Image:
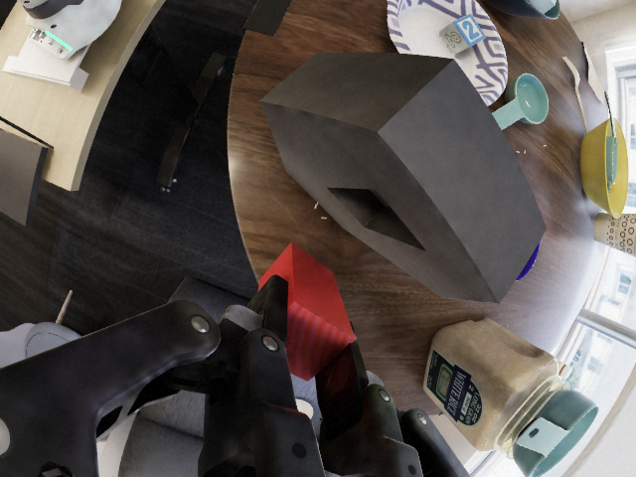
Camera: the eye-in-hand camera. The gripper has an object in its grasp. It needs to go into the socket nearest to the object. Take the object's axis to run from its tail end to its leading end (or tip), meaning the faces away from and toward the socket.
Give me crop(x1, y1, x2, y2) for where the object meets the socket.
crop(240, 100, 500, 360)
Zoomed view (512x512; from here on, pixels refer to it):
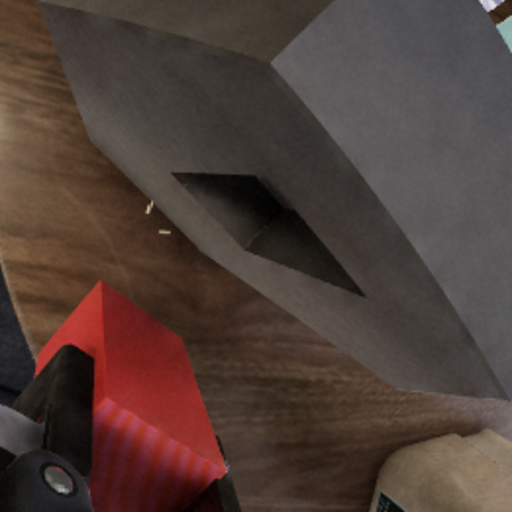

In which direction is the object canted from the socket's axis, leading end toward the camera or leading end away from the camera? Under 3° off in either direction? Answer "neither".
toward
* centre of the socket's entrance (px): (252, 223)
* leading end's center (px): (154, 360)
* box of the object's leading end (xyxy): [101, 277, 229, 473]
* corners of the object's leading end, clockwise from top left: (101, 277), (182, 338), (229, 473), (106, 396)
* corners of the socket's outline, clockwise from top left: (169, 172), (265, 176), (368, 299), (244, 250)
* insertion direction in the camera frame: [0.69, -0.73, 0.03]
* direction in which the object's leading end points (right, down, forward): [0.64, -0.74, -0.19]
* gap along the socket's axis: 3.8 cm
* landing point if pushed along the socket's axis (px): (267, 239)
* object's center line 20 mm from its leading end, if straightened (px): (94, 422)
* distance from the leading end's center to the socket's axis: 0.5 cm
